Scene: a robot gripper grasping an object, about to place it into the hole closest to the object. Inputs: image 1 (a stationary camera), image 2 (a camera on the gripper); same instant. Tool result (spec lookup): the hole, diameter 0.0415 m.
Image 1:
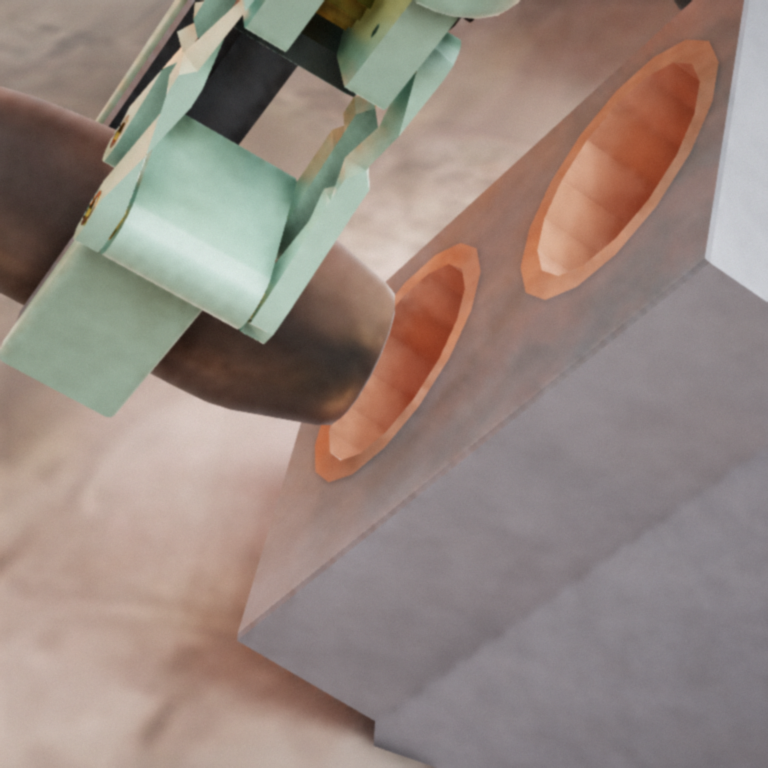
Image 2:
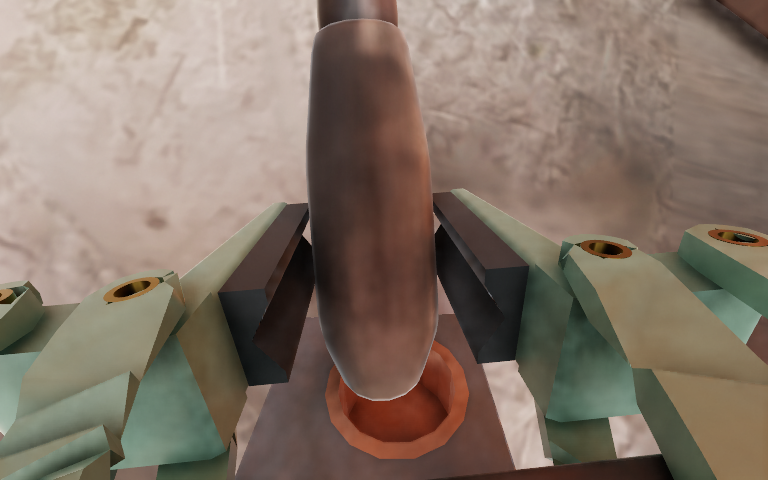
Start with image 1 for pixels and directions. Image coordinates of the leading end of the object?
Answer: x=364, y=360

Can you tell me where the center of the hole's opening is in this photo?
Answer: x=395, y=361

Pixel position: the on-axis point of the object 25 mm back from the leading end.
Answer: x=242, y=301

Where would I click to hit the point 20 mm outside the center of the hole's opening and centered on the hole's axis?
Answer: x=307, y=304

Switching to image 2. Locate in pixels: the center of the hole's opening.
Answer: x=396, y=381

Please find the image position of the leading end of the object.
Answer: x=382, y=371

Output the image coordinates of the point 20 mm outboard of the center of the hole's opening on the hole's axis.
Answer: x=394, y=342

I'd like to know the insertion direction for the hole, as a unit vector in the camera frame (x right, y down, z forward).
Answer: [0.05, 0.88, 0.47]

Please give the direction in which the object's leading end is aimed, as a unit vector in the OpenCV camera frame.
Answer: [0.06, 0.94, 0.33]

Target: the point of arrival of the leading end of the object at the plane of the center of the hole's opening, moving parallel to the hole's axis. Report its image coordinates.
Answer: x=383, y=382

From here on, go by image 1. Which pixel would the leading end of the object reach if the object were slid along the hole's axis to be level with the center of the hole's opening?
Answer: x=391, y=377

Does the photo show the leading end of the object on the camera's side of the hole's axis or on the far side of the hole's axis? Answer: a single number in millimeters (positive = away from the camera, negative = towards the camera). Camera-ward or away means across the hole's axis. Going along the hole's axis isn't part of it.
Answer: -3.5

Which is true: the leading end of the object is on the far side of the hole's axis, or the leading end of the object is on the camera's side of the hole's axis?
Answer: Camera's side

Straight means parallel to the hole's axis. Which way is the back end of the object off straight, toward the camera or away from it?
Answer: Away from the camera, by 5.8°.

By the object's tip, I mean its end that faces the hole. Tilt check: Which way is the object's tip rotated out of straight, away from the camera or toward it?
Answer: The tip is rotated 5.8° toward the camera.

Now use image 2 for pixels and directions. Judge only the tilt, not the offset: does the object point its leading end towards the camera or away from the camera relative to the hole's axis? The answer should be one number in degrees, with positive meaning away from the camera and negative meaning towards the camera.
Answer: -8.8

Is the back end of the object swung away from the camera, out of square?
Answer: Yes

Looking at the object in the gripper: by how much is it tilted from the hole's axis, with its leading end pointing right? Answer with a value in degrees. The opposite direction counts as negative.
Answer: 0.0
